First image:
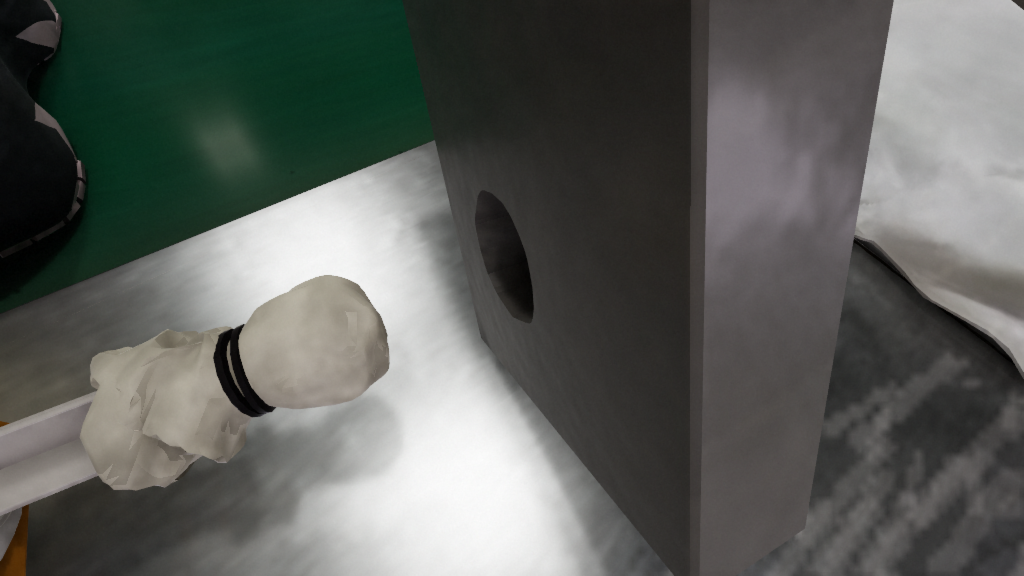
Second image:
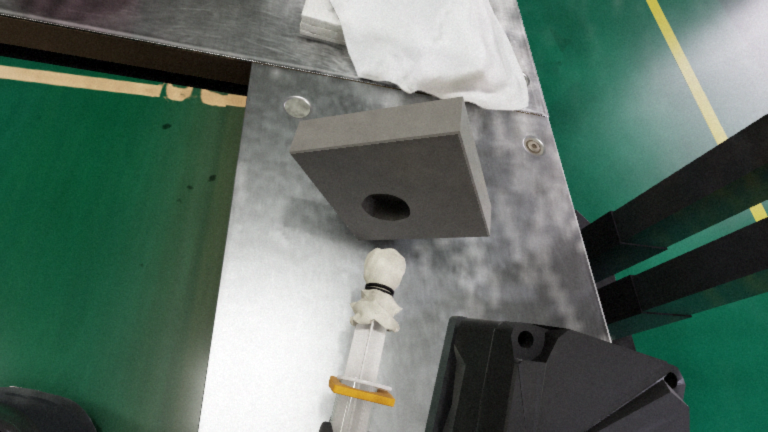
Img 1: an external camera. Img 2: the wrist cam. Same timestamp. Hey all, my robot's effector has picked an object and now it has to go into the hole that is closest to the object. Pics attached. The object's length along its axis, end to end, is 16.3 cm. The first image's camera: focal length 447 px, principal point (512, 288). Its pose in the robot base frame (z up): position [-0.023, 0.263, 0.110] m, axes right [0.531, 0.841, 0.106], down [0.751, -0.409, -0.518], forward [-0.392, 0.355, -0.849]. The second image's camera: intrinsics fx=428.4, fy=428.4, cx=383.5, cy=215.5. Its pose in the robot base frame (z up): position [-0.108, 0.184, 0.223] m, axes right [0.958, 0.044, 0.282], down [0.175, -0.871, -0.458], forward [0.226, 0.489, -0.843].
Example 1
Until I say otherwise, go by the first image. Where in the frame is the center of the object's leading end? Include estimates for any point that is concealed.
(382, 322)
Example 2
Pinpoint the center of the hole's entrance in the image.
(502, 259)
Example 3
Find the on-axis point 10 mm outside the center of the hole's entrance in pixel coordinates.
(450, 276)
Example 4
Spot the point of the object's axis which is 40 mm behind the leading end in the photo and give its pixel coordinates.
(109, 429)
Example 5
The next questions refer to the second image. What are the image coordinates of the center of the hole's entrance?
(386, 208)
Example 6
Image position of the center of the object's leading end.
(389, 250)
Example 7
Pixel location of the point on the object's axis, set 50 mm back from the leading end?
(365, 358)
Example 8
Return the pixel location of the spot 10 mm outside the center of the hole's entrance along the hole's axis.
(383, 225)
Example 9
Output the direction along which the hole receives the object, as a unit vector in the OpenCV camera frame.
[0.16, -0.84, 0.51]
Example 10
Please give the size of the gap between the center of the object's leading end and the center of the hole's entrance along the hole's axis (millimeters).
23.4 mm
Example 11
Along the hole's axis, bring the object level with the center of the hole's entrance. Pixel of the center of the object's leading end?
(396, 209)
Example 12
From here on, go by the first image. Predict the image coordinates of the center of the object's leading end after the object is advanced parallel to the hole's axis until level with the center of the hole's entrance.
(514, 276)
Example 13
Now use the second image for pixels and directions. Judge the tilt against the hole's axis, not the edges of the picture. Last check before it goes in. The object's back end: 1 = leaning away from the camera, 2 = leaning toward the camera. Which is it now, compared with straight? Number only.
1
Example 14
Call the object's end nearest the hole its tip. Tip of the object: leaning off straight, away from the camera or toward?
Toward
